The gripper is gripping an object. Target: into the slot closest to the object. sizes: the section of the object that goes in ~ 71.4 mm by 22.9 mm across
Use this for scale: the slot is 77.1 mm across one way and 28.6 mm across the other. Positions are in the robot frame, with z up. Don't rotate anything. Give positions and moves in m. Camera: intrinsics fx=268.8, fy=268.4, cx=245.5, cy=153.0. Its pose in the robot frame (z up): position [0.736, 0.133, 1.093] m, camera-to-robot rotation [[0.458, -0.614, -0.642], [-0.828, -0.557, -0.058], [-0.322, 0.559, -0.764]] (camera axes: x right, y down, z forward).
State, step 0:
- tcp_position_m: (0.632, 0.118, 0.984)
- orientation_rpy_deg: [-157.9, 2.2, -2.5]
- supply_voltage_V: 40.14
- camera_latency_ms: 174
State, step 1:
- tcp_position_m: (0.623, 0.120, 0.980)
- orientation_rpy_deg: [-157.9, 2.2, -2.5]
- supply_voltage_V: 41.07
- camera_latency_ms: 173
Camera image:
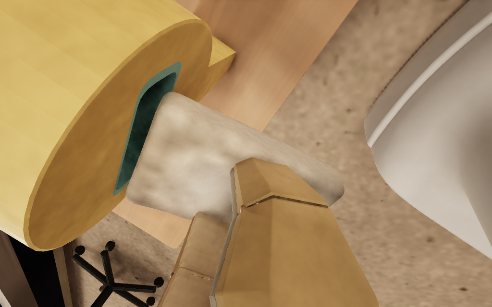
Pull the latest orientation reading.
[-157.9, 2.2, -2.5]
